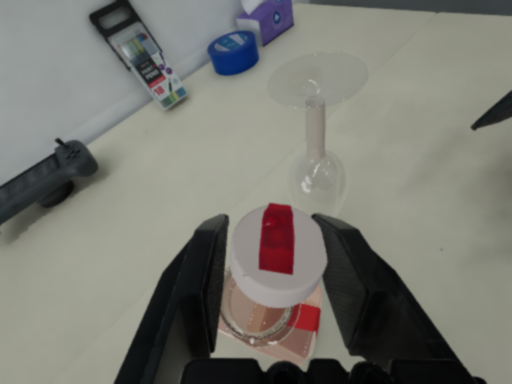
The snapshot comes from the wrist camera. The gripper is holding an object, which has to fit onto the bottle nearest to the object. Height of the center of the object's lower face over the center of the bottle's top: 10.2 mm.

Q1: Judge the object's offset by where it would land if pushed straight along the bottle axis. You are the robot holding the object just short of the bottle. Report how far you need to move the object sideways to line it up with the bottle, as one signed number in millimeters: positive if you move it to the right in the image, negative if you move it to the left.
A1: -12.7 mm
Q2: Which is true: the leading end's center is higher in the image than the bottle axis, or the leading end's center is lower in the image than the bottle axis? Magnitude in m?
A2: Higher, 0.0112 m
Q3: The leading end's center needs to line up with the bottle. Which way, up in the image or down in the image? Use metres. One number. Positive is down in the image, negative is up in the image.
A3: 0.0112
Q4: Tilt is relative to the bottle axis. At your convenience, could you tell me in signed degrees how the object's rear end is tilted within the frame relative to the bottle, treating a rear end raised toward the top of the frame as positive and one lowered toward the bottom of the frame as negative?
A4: +5°
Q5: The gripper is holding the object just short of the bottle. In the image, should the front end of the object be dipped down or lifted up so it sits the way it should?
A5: up
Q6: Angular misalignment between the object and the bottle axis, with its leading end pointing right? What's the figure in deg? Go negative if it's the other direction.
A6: -14
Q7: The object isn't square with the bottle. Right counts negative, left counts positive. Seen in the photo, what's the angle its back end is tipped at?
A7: -14°
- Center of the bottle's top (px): [252, 291]
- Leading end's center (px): [276, 257]
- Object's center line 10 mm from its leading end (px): [278, 247]
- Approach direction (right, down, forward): [0.22, 0.56, 0.80]
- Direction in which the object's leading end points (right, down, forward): [-0.03, 0.64, 0.76]
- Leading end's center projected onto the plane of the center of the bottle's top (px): [279, 265]
